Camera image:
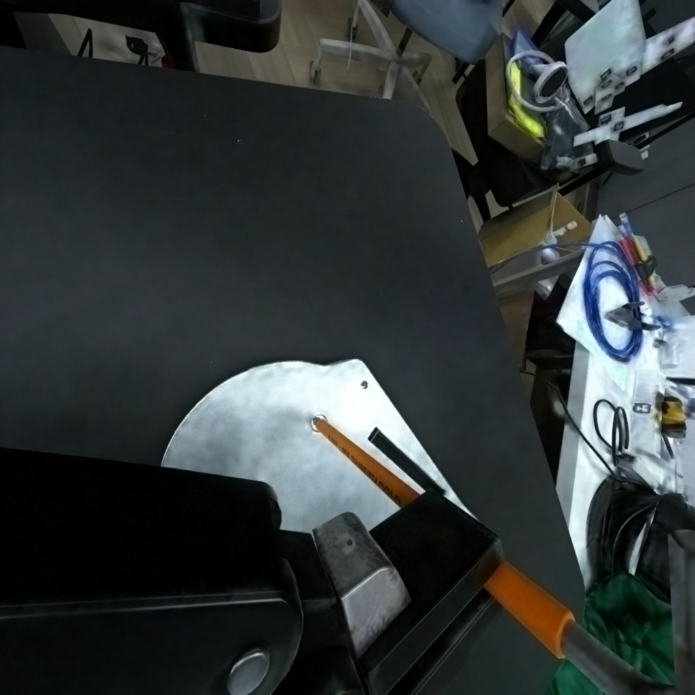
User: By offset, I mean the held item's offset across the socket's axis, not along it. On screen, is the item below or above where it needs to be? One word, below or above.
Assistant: above
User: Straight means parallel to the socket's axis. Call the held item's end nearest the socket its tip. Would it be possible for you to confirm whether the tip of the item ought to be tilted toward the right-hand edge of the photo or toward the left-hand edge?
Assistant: It ought to be tilted toward the right-hand edge.
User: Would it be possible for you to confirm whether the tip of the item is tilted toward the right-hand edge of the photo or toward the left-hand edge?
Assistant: It is tilted toward the left-hand edge.
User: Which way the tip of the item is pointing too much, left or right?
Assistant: It points too much to the left.
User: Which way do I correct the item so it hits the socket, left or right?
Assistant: right
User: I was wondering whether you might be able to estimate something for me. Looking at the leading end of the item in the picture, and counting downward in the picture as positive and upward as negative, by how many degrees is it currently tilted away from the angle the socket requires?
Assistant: -4.6°
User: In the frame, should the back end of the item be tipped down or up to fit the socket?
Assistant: up
